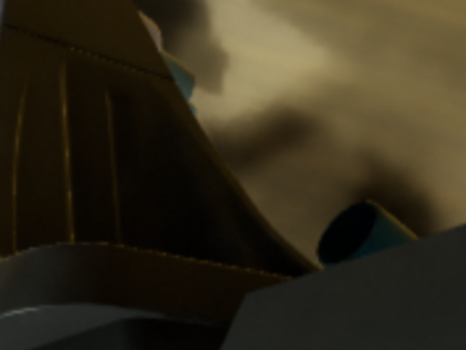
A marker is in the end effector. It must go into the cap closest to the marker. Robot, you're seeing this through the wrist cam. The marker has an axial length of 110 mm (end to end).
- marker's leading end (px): (193, 117)
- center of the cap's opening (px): (346, 233)
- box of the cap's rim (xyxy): [318, 203, 376, 264]
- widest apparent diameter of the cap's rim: 75 px
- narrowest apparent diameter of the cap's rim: 37 px
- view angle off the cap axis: 62°
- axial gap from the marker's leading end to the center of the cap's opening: 30.0 mm
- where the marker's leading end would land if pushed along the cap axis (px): (320, 237)
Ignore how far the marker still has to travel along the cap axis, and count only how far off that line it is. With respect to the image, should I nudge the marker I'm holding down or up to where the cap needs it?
up
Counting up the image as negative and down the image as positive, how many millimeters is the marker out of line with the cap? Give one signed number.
+3.5 mm
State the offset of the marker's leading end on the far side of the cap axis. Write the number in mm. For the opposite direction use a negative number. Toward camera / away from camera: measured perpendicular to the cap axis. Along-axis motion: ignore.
+5.5
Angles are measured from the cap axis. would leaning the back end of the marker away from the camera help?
yes
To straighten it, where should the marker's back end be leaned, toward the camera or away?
It should be leaned away from the camera.
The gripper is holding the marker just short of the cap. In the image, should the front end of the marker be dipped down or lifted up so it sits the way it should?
down
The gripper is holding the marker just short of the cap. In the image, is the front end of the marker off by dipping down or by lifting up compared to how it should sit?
up
